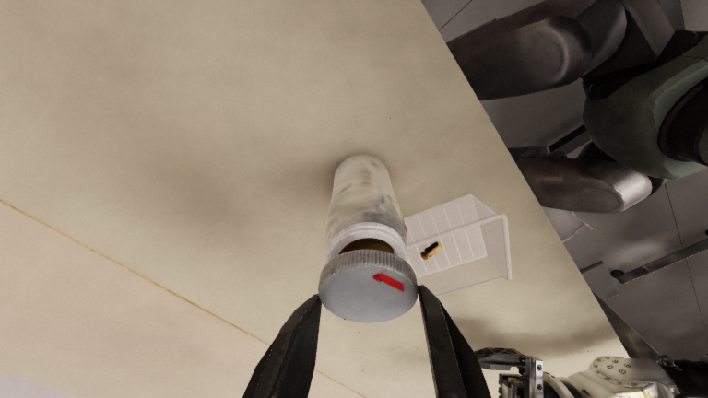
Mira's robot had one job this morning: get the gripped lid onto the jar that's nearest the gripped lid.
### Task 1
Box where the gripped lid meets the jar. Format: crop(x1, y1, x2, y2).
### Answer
crop(290, 200, 430, 340)
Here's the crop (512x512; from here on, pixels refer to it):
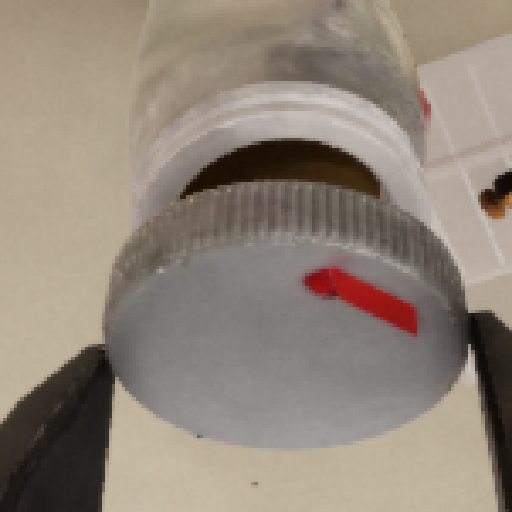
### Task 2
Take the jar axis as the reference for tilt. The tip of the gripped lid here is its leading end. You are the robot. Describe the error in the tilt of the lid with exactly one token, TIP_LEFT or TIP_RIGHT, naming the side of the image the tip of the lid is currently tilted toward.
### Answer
TIP_RIGHT
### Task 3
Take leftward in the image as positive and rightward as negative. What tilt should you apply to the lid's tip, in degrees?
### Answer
3°
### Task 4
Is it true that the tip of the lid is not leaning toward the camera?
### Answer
No
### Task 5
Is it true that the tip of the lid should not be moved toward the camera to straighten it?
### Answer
Yes
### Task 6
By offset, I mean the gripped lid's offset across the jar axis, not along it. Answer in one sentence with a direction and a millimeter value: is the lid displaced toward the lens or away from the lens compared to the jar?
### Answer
It is displaced 6 mm away from the lens.
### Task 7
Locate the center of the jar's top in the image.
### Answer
(280, 230)
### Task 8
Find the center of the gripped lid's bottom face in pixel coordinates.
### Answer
(283, 300)
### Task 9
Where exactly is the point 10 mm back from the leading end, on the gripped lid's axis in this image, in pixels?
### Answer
(284, 363)
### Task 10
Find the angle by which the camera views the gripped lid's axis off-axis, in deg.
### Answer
54
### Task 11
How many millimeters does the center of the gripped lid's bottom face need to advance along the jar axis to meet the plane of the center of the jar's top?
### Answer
8 mm
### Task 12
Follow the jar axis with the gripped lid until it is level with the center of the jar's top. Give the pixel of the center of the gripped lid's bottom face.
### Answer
(281, 257)
